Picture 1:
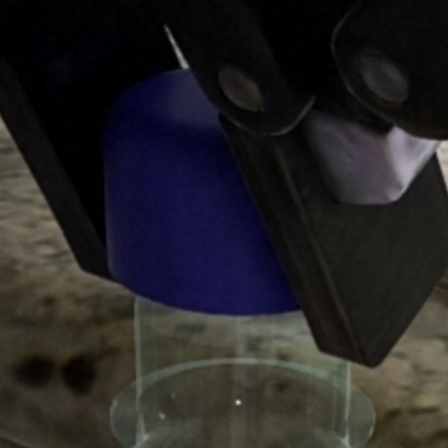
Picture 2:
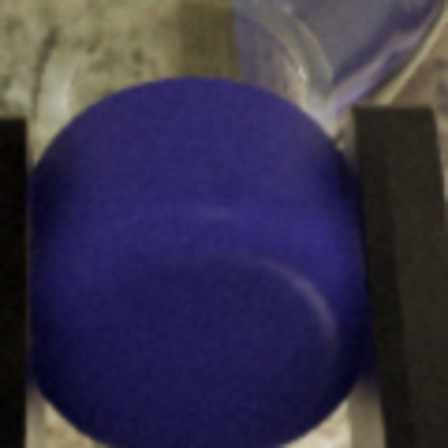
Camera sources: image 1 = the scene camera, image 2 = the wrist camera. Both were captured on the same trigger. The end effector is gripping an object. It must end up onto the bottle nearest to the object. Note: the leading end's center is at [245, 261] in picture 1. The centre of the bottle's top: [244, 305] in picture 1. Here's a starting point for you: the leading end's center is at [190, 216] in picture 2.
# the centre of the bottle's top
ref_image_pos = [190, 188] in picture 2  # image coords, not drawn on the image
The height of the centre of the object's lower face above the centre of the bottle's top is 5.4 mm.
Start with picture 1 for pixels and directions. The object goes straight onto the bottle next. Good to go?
Not yet. Swing the object's rear end 3° away from the camera, pivoting on its leading end. Then push it straight on.
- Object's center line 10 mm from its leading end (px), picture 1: [243, 180]
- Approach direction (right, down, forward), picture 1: [-0.09, 0.90, 0.43]
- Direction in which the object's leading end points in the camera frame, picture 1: [-0.07, 0.87, 0.48]
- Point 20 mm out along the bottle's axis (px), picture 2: [196, 311]
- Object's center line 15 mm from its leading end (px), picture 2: [196, 319]
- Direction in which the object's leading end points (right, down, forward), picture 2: [0.01, -0.53, 0.85]
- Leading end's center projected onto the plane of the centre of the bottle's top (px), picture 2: [188, 185]
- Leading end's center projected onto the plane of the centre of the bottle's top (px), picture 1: [245, 304]
